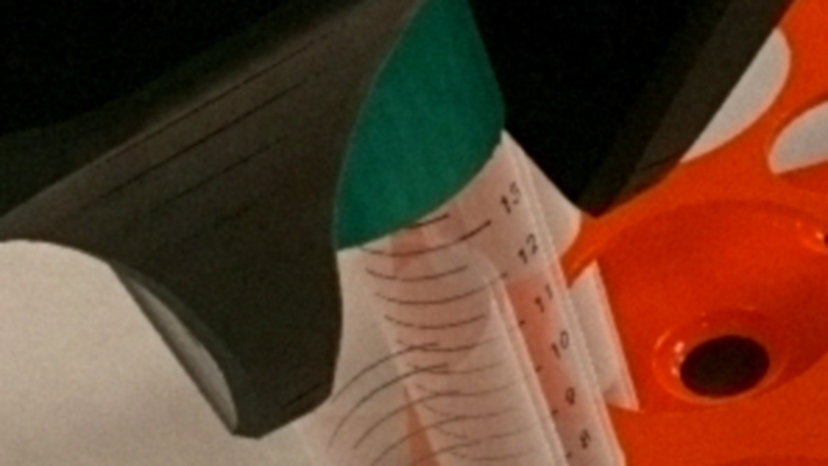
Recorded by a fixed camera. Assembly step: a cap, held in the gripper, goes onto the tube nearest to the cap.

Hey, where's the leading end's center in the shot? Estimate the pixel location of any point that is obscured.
(343, 154)
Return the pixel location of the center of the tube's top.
(380, 322)
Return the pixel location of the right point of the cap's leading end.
(500, 93)
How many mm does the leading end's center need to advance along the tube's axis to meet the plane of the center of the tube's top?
11.6 mm
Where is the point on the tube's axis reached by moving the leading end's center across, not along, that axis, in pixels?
(330, 204)
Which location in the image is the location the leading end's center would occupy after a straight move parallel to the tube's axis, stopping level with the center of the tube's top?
(392, 273)
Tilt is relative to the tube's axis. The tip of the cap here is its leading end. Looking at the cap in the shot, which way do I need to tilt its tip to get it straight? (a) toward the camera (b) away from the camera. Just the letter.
b
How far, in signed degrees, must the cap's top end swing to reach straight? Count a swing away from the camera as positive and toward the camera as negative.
-5°
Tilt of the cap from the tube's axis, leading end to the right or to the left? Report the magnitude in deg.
Left, 2°
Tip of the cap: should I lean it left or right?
Right.
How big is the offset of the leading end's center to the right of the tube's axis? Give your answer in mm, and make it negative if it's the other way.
2.0
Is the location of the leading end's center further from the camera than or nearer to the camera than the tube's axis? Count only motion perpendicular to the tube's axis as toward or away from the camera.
Further
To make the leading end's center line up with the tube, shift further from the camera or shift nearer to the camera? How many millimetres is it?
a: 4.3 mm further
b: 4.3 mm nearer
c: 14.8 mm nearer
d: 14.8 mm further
b
